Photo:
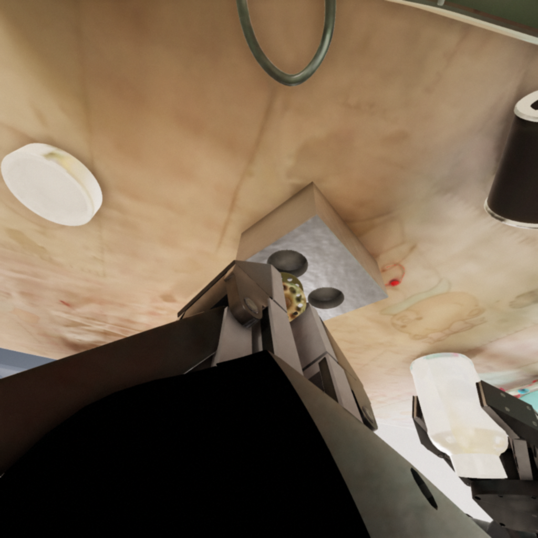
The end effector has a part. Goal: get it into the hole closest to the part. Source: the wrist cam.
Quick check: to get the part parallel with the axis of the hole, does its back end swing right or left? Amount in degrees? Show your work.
Leading end at (282, 291)
10 mm back along its center line: (282, 301)
If it were straight, that would be at (281, 308)
The difference has a component of 0.5 px right
At about 2.2 px/mm, that's 0.5 / 2.2 = 0.2 mm
Its back end leans asin(0.2 / 10) = 1° that way, so its leading end points left
Answer: Left, 1°
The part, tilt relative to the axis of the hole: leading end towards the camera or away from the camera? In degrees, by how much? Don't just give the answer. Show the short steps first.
If it were straight, the part would be seen about 52° from end-on
It's seen about 27° from end-on
Its back end leans 52 - 27 = 25° towards the camera, so its leading end points away from the camera
Answer: Away, 25°
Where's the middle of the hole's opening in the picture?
(287, 265)
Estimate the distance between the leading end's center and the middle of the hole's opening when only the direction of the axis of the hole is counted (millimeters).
18.1 mm
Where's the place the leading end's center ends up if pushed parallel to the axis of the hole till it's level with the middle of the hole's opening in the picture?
(283, 265)
